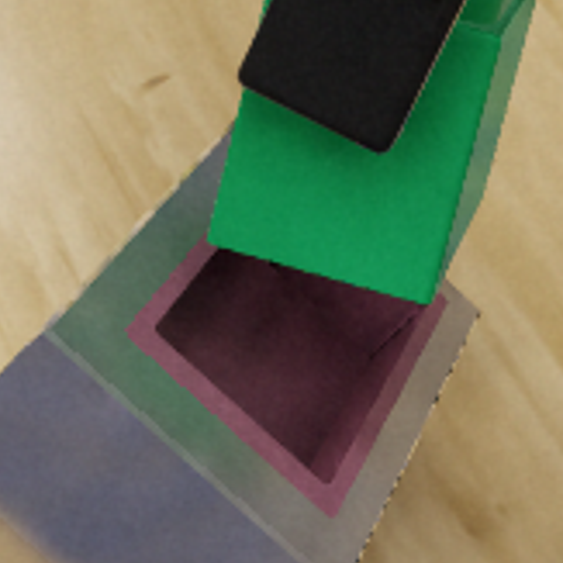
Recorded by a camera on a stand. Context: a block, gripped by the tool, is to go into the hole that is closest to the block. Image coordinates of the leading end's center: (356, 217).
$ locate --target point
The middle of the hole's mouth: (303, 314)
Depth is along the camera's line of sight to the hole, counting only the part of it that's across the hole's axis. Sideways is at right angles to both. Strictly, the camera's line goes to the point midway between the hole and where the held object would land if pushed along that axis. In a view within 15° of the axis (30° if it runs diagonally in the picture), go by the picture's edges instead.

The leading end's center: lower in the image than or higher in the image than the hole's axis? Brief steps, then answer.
Leading end at (356, 217), hole at (303, 314)
Gap along the axis ≈ 16.2 mm
Pushed straight in, it lands at (286, 288)
Its miss has a component of 31.1 px toward the top of the picture
Scale that way ≈ 6.77 px/mm
Offset = 31.1 / 6.77 = 4.6 mm
=> higher
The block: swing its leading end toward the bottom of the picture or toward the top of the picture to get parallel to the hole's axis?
up
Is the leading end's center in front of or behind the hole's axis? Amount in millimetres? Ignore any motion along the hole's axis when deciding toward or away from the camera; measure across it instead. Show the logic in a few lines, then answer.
Leading end at (356, 217), hole at (303, 314)
Gap along the axis ≈ 16.2 mm
Pushed straight in, it lands at (286, 288)
Its miss has a component of 6.6 px away from the viewer
Scale that way ≈ 3.19 px/mm
Offset = 6.6 / 3.19 = 2.1 mm
=> 2.1 mm behind
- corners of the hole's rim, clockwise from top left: (282, 167), (429, 302), (328, 487), (152, 329)
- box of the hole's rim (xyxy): [152, 167, 429, 487]
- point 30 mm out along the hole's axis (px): (436, 183)
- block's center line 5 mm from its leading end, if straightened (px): (378, 195)
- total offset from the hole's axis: 5.0 mm
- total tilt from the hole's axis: 30 deg
